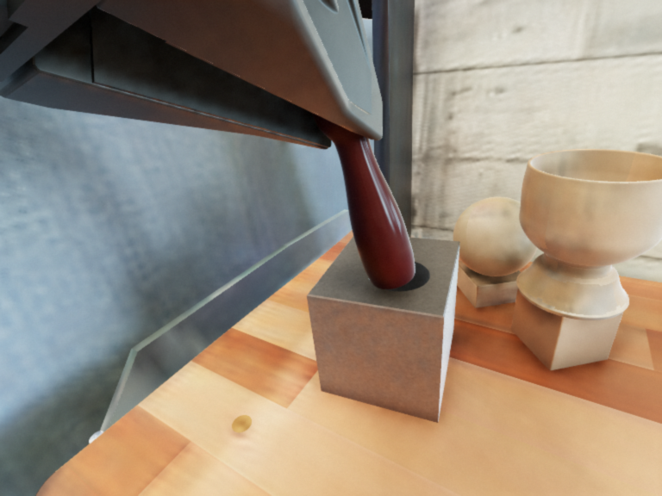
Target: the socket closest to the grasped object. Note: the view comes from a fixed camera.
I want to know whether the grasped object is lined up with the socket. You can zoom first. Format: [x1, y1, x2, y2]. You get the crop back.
[180, 40, 500, 360]
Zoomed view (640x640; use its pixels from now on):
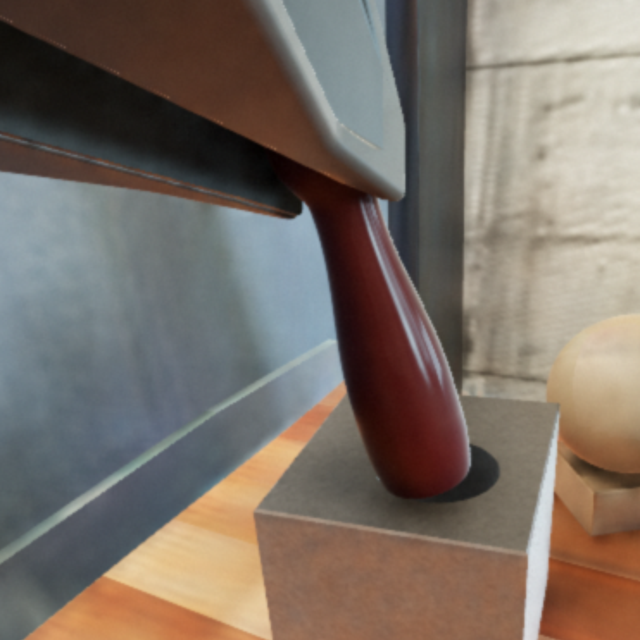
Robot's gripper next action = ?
Tilt the grasped object's top 13° right, pivoting on its leading end. Move the grasped object 0.2 cm right and 0.8 cm away from the camera. Then slide it straight in.
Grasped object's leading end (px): (426, 473)
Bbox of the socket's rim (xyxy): [375, 439, 499, 503]
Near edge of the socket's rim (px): (437, 503)
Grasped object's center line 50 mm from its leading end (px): (348, 220)
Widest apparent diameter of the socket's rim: 124 px
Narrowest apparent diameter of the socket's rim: 64 px
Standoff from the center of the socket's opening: 0.4 cm
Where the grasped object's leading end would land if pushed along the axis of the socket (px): (426, 490)
